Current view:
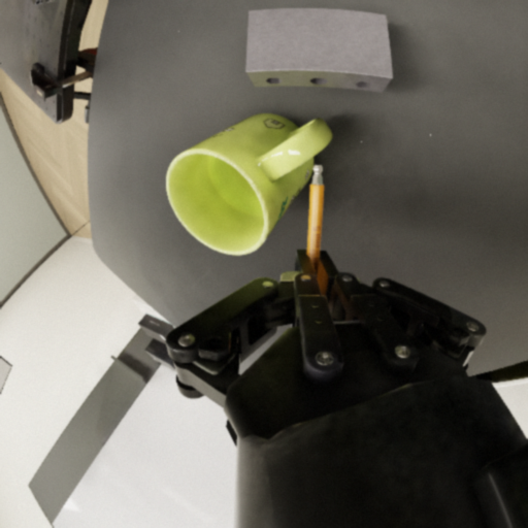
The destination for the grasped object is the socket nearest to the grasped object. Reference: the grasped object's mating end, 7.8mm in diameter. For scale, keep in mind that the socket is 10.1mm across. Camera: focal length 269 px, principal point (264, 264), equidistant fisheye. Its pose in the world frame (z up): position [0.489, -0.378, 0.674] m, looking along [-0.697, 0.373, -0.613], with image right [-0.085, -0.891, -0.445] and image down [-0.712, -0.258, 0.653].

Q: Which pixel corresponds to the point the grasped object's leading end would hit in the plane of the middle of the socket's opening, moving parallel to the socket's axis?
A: (318, 80)
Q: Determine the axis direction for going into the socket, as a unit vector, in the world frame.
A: [0.87, 0.12, -0.47]
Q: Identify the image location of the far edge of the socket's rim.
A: (319, 84)
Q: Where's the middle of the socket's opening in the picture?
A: (319, 81)
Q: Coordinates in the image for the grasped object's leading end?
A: (317, 164)
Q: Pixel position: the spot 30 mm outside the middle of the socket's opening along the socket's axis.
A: (318, 129)
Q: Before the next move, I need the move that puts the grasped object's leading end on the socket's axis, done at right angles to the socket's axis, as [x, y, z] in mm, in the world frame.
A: [-0.8, 0.3, -1.3]
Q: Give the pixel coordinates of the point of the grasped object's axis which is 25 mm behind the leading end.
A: (316, 208)
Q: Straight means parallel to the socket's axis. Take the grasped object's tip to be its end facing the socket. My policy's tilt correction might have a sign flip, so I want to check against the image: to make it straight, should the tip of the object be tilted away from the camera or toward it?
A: The tip should be tilted away from the camera.
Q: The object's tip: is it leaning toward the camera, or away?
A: toward
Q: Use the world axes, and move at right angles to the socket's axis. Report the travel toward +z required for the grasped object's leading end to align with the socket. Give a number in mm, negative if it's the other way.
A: -1.3
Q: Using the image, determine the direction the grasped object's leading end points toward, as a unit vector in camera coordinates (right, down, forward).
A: [0.00, -0.93, -0.37]
